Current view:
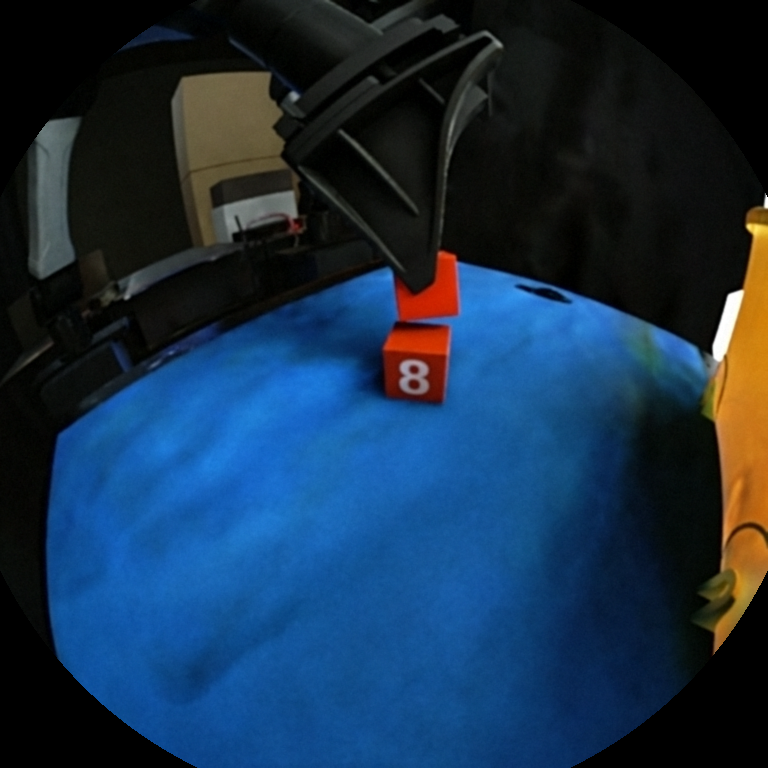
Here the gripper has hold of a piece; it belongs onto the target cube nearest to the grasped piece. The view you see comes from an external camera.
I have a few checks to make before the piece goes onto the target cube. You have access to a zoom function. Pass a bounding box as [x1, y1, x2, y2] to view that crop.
[330, 260, 480, 410]
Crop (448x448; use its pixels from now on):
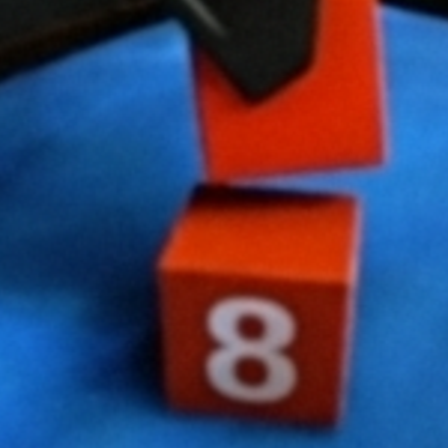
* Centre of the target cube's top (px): (265, 224)
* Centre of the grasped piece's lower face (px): (286, 153)
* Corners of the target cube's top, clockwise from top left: (194, 180), (360, 191), (352, 280), (154, 264)
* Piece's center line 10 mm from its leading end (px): (281, 98)
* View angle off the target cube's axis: 62 deg
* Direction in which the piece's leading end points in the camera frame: [0.14, 0.86, 0.48]
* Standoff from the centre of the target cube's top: 5 mm
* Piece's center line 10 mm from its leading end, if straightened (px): (287, 100)
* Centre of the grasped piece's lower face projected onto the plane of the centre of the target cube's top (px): (286, 180)

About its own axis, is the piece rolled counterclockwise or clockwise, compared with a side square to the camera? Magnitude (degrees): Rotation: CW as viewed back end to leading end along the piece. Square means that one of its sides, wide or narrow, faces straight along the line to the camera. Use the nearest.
6 deg counterclockwise

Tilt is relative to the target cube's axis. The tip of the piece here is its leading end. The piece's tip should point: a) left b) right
a

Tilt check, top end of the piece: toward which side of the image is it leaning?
Left

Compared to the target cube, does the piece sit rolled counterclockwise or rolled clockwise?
Counterclockwise

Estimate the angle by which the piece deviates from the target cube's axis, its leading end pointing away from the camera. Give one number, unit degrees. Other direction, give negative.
-8

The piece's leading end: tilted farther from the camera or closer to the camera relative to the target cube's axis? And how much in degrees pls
8 deg closer

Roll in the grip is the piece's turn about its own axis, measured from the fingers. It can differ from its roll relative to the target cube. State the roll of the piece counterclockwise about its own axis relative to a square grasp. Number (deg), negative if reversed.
11

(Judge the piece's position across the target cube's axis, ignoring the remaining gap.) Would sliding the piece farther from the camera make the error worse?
Yes

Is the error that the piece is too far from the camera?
Yes
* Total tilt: 10 deg
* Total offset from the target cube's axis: 17 mm
